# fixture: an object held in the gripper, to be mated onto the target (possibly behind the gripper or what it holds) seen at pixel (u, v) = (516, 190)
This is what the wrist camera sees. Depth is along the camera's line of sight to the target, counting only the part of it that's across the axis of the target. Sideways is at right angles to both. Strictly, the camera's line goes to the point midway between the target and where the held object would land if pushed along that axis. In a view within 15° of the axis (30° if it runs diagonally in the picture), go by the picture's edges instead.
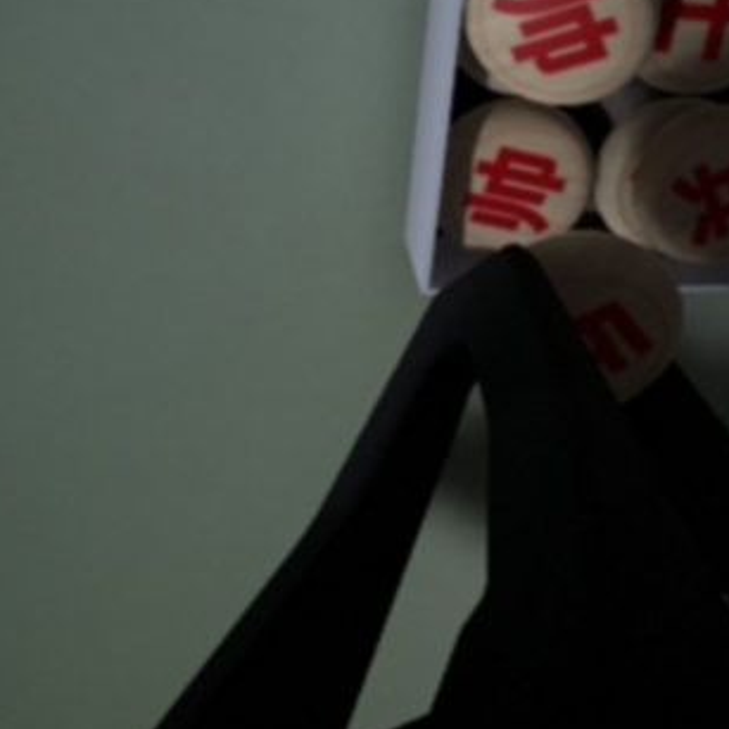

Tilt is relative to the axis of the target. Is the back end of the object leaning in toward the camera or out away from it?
away
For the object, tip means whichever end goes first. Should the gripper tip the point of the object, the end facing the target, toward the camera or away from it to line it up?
Away from it
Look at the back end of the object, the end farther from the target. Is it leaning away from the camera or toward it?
Away
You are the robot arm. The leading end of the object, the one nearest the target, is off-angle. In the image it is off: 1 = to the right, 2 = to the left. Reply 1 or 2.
1
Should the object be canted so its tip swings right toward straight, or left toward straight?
Left
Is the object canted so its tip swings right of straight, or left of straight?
Right
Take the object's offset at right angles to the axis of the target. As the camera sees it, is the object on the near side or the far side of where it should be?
the near side
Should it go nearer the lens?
No
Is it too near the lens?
Yes
